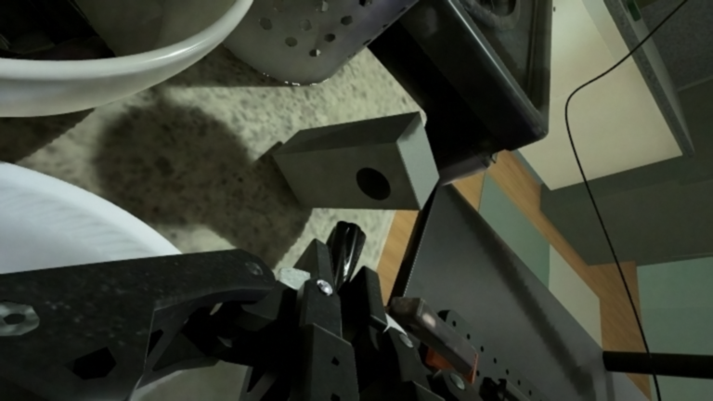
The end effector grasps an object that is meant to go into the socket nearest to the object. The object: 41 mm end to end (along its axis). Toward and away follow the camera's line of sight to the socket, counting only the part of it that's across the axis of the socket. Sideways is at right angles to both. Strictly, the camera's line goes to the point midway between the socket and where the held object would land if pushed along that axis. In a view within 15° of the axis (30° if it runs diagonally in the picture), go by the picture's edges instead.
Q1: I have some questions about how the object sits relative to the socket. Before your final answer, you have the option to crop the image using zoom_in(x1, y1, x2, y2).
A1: zoom_in(300, 130, 450, 280)
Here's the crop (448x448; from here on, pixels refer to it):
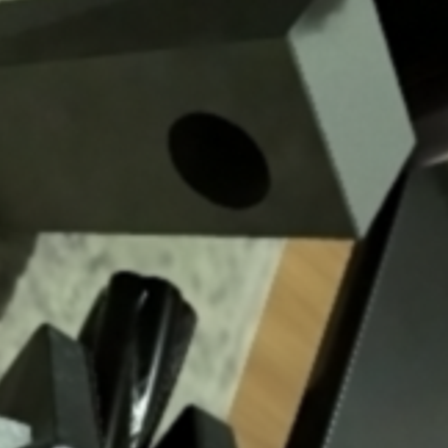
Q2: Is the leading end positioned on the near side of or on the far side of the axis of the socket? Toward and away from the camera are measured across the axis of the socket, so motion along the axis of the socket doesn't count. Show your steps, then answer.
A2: Leading end at x=149, y=302, socket at x=218, y=162
Gap along the axis ≈ 20.8 mm
Pushed straight in, it lands at x=210, y=217
Its miss has a component of 49.5 px to the far side
Scale that way ≈ 4.12 px/mm
Offset = 49.5 / 4.12 = 12.0 mm
Final answer: far side
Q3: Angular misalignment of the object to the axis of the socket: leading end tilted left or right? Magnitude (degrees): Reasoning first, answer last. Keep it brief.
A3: Leading end at x=149, y=302
20 mm back along its center line: x=107, y=409
If it were straight, that would be at x=81, y=399
The difference has a component of 26.6 px right
At about 7.15 px/mm, that's 26.6 / 7.15 = 3.7 mm
Its tail end leans asin(3.7 / 20) = 11° that way, so its leading end points left
Final answer: 11 degrees left
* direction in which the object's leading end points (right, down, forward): [0.29, -0.69, 0.67]
